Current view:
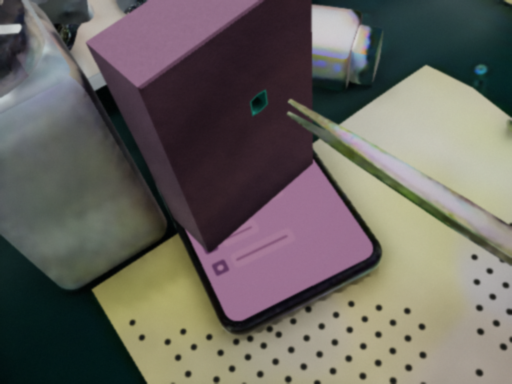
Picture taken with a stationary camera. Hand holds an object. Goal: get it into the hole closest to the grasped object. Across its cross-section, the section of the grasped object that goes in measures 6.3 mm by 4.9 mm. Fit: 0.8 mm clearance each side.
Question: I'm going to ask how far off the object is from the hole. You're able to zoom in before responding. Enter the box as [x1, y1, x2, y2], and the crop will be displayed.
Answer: [230, 40, 360, 170]
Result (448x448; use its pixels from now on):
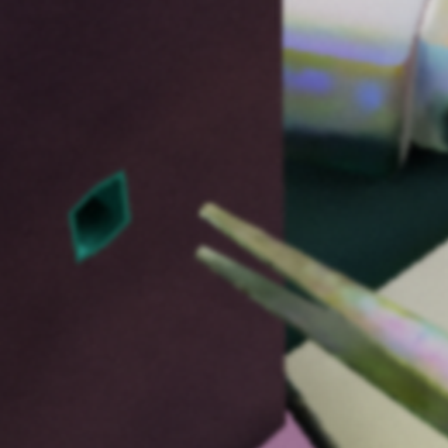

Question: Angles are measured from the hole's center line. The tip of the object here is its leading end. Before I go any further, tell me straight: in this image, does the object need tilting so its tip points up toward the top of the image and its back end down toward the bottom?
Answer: Yes

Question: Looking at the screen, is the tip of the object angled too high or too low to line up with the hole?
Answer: Too low

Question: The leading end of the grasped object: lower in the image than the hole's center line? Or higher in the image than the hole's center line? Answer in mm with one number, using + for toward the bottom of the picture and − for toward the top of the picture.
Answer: -5.0

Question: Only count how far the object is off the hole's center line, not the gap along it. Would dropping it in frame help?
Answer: Yes

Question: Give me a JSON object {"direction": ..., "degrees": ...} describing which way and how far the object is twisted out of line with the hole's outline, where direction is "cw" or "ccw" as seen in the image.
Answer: {"direction": "cw", "degrees": 12}

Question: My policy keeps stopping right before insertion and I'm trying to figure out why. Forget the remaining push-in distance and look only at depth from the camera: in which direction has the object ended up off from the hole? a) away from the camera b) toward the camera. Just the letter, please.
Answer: b

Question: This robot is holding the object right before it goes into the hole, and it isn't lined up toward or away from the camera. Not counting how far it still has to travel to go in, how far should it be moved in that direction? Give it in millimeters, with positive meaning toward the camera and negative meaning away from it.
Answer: -3.9 mm

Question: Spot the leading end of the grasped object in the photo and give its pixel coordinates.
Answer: [201, 229]

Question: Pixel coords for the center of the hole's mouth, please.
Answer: [100, 216]

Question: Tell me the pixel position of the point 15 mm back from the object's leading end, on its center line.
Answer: [324, 306]

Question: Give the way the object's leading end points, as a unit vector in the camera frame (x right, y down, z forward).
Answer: [-0.74, -0.54, 0.39]

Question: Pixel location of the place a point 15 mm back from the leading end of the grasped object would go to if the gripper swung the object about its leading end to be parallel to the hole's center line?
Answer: [315, 314]

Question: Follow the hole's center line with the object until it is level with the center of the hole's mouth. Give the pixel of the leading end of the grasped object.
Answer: [113, 164]
